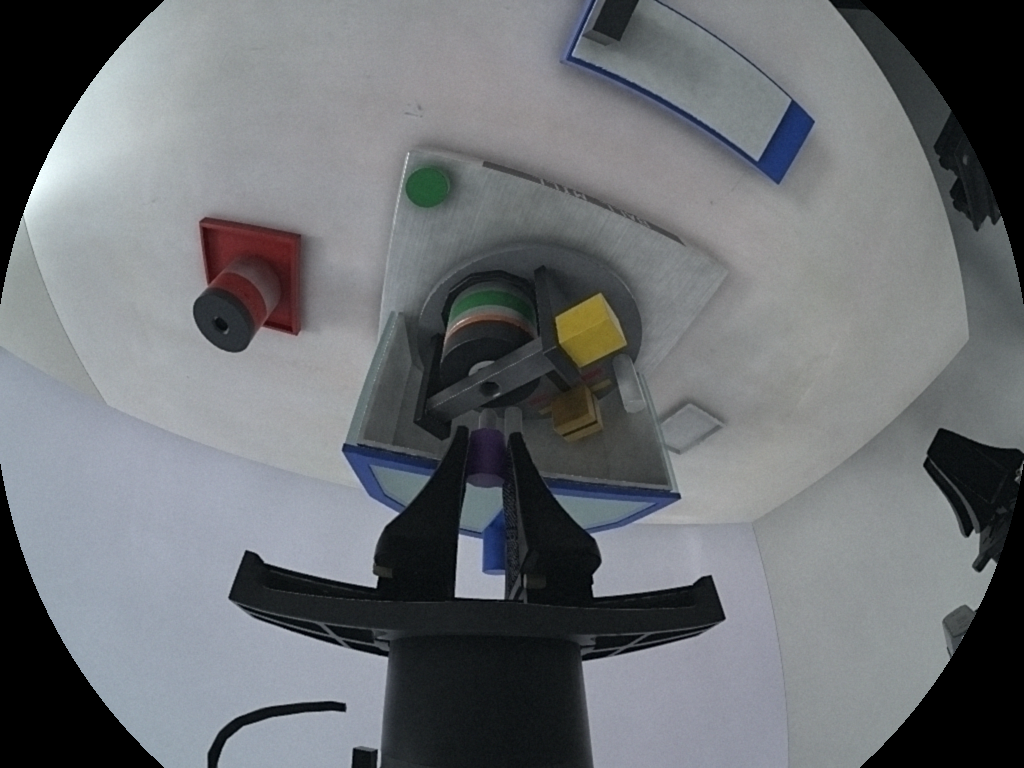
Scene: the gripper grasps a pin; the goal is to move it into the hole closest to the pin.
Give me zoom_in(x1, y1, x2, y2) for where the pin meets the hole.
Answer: zoom_in(430, 370, 540, 480)
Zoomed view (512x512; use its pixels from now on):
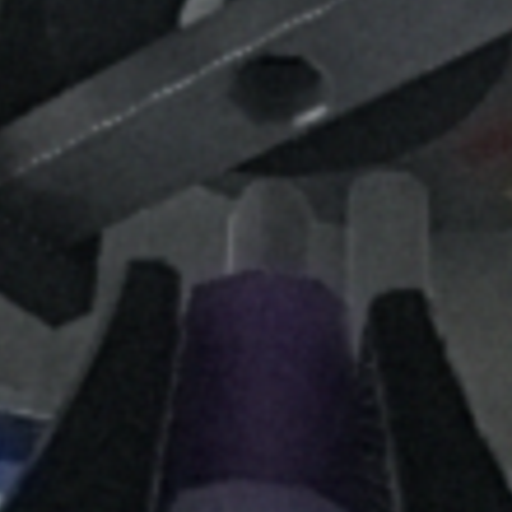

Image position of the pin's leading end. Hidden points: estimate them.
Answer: (273, 193)

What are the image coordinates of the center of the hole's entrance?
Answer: (279, 91)

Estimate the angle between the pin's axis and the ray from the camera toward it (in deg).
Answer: 56°

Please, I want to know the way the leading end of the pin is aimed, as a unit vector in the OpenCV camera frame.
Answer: [0.01, -0.78, 0.62]

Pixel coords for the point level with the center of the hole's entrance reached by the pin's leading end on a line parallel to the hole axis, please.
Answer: (276, 117)

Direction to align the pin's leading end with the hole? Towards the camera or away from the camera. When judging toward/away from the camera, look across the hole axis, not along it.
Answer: towards

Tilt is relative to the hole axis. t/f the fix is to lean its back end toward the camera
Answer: true

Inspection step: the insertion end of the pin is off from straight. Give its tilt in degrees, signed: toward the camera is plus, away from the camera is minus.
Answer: 4°
